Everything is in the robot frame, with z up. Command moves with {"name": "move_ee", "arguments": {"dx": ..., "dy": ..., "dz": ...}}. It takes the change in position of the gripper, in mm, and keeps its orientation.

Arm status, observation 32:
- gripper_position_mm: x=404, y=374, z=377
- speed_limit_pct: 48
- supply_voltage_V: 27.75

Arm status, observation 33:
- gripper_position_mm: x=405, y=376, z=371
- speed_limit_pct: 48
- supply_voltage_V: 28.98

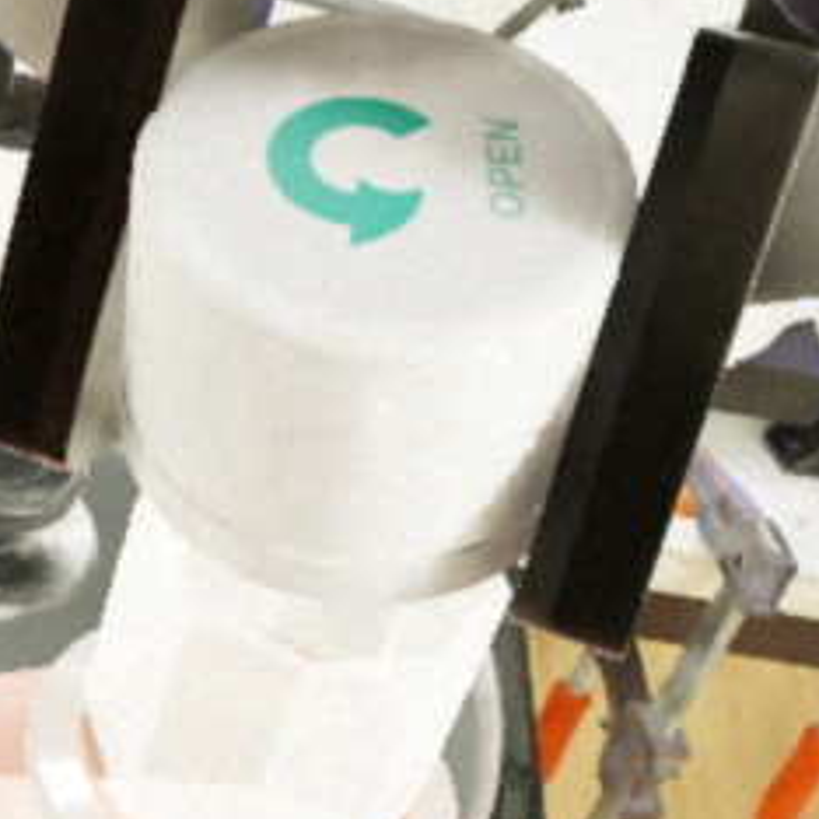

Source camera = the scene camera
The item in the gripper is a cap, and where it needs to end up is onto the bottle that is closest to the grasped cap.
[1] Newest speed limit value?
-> 48%

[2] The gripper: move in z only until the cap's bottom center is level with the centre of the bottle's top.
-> {"name": "move_ee", "arguments": {"dx": 0, "dy": 0, "dz": -6}}

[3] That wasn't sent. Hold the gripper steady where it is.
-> {"name": "move_ee", "arguments": {"dx": 0, "dy": 0, "dz": 0}}
